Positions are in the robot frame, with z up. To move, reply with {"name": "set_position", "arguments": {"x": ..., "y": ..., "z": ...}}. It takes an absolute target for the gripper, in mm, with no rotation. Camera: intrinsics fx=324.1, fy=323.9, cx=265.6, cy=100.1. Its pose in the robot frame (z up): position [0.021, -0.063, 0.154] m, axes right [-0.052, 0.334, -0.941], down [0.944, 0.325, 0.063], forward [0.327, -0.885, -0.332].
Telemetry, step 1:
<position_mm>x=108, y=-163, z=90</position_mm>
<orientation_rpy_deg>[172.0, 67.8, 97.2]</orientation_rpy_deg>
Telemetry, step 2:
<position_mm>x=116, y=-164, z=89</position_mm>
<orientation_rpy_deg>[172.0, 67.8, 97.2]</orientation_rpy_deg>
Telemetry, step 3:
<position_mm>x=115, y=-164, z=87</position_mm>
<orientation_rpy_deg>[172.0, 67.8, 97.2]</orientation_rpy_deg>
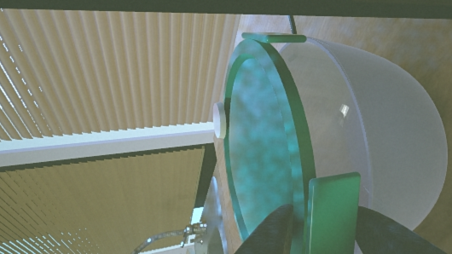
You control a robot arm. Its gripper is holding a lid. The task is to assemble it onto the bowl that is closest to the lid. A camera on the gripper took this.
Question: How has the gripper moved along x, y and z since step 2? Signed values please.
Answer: x=-1, y=0, z=-2
